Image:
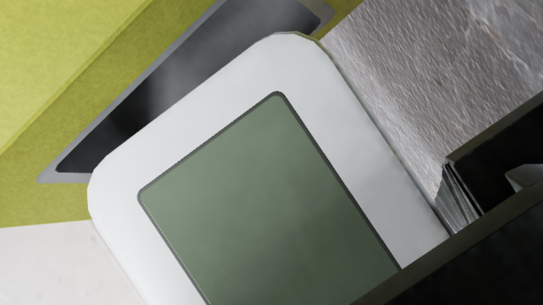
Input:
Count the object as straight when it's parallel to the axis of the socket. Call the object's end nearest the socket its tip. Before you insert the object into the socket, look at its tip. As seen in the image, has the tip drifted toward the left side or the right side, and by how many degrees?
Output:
The right side, 2 degrees
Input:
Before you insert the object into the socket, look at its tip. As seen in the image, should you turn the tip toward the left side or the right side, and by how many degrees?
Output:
The left side, 2 degrees
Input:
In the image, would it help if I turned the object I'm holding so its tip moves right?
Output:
No
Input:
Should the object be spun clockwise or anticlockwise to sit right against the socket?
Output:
anticlockwise
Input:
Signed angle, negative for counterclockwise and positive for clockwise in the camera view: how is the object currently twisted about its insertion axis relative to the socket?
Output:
7°
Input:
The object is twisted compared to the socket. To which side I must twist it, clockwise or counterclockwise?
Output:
Counterclockwise
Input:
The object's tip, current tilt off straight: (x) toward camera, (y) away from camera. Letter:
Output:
x
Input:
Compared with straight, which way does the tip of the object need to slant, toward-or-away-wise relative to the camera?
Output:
Away from the camera
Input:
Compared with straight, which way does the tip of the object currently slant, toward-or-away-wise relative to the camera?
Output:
Toward the camera
